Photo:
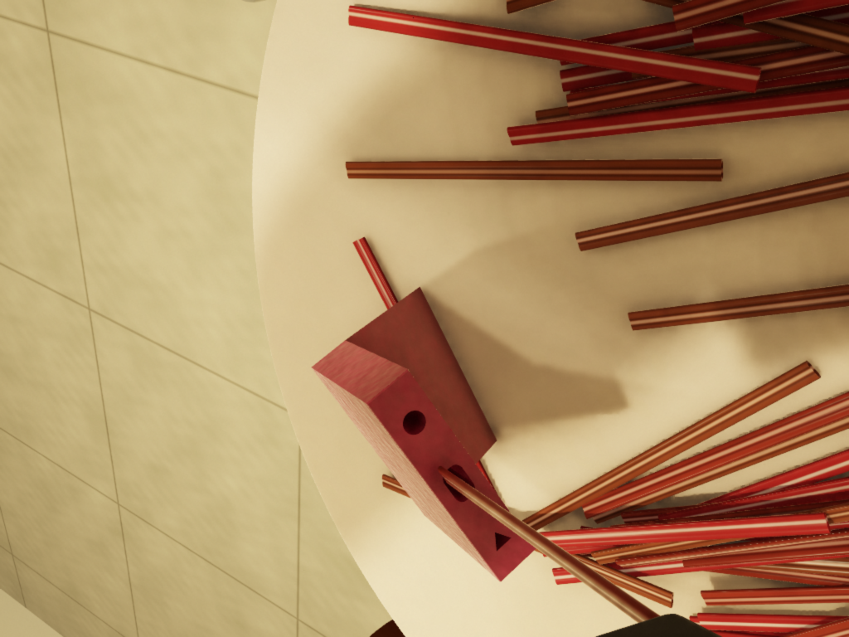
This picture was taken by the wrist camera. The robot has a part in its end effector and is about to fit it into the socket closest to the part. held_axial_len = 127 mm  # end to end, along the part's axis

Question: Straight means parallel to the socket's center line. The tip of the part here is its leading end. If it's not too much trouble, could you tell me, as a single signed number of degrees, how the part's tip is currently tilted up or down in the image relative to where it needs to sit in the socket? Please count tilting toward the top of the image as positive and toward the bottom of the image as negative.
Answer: -4°
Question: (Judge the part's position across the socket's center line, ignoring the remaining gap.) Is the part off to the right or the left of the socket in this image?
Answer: The left
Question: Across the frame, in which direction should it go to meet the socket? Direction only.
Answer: right
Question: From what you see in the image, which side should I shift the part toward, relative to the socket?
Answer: The right
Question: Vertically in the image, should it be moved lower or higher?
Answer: Lower
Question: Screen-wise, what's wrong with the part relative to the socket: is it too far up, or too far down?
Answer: It's too far up on the screen.
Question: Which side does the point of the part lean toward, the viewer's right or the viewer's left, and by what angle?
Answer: The viewer's right, 5°
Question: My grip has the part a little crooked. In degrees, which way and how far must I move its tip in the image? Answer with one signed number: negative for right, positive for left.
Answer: 5°
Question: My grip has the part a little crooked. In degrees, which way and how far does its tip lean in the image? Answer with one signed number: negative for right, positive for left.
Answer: -5°
